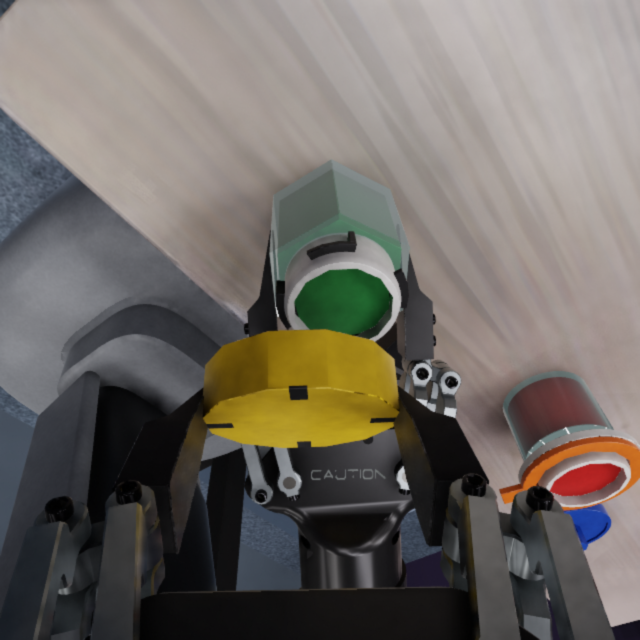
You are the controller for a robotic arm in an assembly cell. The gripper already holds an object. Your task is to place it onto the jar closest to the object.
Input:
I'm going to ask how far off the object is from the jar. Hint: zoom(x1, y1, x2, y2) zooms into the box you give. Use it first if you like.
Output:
zoom(150, 210, 490, 550)
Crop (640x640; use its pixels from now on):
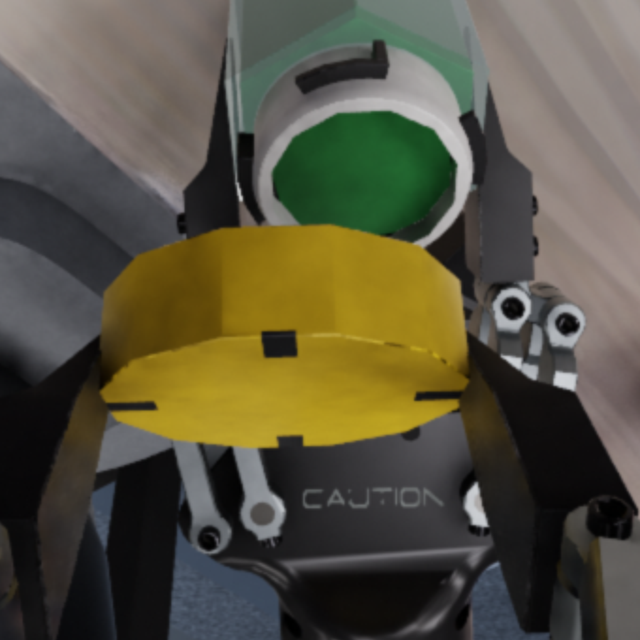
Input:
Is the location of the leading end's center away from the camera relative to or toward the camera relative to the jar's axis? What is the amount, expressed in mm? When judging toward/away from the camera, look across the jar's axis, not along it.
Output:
toward, 1.3 mm
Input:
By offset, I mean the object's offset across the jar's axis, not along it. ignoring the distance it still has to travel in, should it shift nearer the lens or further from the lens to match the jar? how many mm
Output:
further from the lens, 1.3 mm
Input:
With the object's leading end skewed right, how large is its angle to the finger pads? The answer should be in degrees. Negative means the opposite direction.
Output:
0
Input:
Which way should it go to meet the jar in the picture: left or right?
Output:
Right
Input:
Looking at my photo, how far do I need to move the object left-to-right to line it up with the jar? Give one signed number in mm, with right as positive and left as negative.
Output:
+16.9 mm
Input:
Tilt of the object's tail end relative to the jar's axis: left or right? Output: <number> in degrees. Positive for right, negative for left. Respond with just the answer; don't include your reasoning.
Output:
-1
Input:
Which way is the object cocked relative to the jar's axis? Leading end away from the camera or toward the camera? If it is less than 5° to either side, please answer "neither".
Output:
toward
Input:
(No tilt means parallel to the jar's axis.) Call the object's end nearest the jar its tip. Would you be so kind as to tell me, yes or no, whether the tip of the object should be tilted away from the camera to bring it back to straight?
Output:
Yes
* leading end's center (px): (284, 303)
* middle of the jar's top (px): (364, 188)
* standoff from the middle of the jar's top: 32.9 mm
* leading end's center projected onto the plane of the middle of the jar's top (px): (282, 189)
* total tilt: 22°
